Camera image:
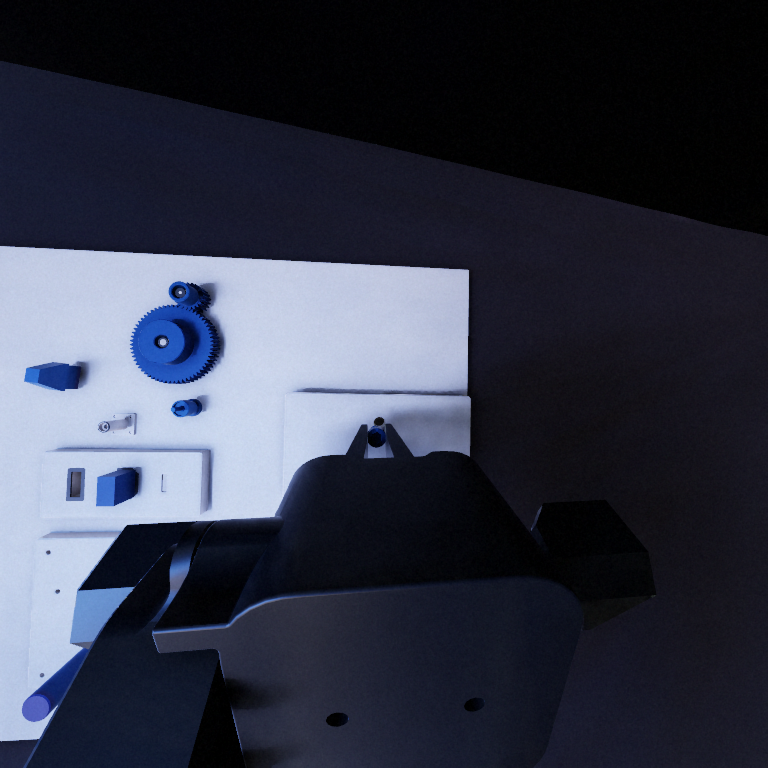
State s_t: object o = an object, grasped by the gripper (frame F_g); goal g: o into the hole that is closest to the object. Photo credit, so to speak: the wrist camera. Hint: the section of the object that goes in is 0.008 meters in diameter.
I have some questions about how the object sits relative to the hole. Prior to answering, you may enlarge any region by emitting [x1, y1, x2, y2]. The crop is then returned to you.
[320, 380, 420, 480]
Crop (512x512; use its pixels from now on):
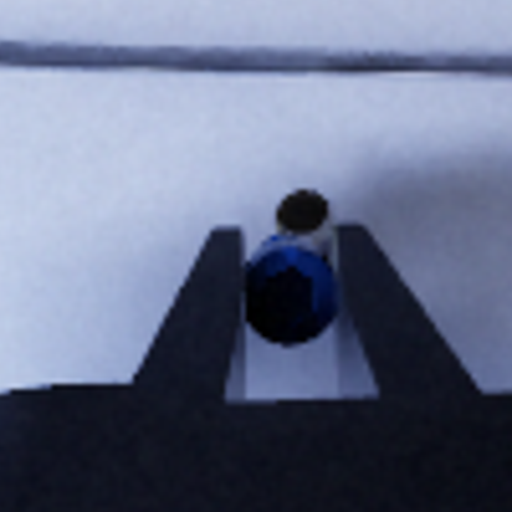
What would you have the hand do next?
Shift the object 3.7 mm to the right and 4.5 mm toward the top of the picture. Then push it straight in.
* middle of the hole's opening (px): (304, 218)
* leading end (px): (282, 259)
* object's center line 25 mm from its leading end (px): (289, 291)
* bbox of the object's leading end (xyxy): [255, 232, 310, 287]
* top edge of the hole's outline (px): (304, 189)
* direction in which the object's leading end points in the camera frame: [-0.07, 0.02, 1.00]
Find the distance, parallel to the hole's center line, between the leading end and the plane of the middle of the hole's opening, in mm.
Hard to tell from nearly end-on: about 2 to 24 mm. A look from the side would settle it.
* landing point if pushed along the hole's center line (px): (280, 247)
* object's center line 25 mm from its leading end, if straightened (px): (287, 291)
